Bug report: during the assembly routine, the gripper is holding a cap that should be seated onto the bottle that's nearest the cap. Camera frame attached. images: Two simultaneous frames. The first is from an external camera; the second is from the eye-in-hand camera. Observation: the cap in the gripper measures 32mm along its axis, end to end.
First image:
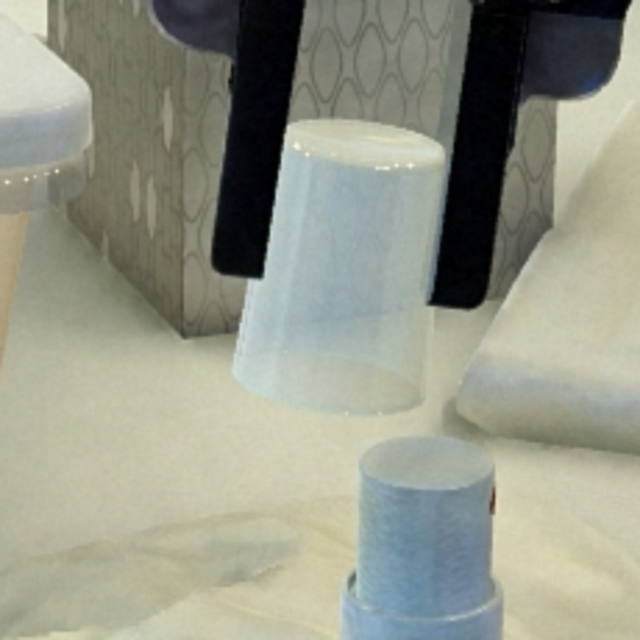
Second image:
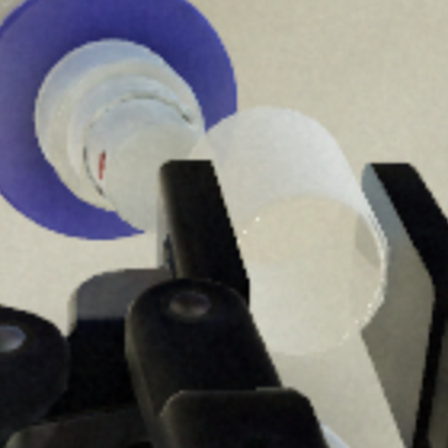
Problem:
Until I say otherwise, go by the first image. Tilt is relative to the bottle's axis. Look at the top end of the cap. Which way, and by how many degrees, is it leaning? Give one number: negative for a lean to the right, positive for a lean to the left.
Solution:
-6.1°

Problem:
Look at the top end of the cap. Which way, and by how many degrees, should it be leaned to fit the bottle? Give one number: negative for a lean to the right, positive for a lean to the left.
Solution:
+6.1°

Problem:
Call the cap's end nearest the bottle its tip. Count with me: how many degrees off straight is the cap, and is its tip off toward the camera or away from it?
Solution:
4.8 degrees, toward the camera.

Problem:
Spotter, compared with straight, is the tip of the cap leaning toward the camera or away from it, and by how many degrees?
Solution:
Toward the camera, 4.8°

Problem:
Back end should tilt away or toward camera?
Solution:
toward

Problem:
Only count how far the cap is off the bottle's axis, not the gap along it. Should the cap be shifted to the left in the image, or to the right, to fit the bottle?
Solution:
It should be shifted to the right.

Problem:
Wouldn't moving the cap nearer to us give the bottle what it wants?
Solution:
No

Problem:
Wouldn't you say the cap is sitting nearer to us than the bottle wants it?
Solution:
Yes

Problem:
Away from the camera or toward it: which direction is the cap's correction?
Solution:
Away from the camera.
